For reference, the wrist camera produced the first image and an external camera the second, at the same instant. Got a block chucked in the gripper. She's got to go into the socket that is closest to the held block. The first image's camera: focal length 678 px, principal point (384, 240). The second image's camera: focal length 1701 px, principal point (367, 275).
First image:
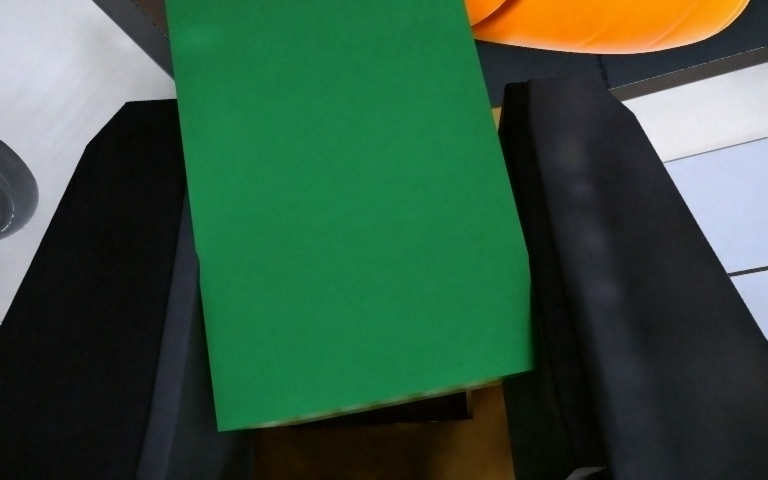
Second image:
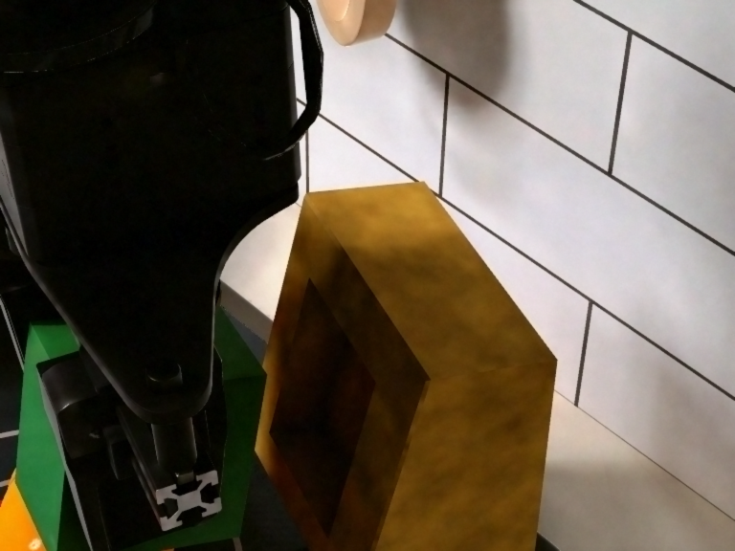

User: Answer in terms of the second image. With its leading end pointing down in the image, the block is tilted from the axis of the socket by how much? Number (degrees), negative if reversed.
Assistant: 1
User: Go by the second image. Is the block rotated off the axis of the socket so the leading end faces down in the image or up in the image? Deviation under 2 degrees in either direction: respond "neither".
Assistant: neither
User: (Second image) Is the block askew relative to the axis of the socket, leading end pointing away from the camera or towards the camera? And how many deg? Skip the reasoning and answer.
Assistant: 0 degrees
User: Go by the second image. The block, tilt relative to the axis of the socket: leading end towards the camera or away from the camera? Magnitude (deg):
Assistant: 0 degrees
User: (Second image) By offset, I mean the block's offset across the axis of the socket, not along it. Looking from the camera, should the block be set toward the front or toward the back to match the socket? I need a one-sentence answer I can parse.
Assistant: It should be set toward the front.
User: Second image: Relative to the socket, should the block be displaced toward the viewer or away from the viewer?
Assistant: Toward the viewer
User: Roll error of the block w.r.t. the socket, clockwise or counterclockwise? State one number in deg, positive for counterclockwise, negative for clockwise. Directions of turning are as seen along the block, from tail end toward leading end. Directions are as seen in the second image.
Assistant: 8
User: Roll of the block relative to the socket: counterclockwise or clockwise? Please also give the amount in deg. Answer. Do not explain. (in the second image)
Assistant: 8 degrees counterclockwise
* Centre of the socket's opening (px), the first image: (367, 288)
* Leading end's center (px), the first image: (369, 262)
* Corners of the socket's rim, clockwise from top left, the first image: (272, 172), (451, 159), (473, 419), (275, 430)
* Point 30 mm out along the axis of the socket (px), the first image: (347, 242)
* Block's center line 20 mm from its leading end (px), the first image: (358, 221)
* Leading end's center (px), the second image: (227, 417)
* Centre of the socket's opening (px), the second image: (318, 409)
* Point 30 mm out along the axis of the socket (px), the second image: (175, 432)
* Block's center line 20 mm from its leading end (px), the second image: (127, 431)
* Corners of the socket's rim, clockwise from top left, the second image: (309, 276), (375, 382), (328, 539), (269, 433)
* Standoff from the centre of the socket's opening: 18.8 mm
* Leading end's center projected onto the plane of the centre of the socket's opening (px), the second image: (315, 402)
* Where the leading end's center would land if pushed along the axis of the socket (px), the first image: (378, 288)
